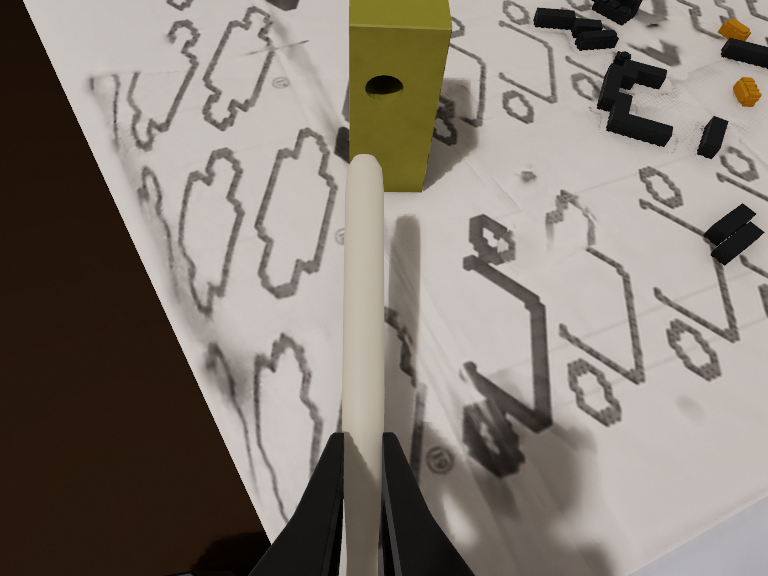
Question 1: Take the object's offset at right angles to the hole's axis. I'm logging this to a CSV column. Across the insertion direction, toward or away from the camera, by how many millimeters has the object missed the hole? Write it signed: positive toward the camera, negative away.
-0.7
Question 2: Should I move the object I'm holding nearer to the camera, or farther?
I should move it nearer.
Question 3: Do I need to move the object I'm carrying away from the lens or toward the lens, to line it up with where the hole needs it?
I need to move it toward the lens.
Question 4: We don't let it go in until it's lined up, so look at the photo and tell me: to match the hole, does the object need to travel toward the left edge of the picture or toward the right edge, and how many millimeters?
Toward the right edge, 7.2 mm
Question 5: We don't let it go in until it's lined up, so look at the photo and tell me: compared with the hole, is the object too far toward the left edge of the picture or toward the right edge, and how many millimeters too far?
Toward the left edge, 7.2 mm
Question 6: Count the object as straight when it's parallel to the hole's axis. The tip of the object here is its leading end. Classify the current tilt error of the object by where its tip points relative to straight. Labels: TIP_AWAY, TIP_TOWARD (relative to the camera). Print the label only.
TIP_TOWARD
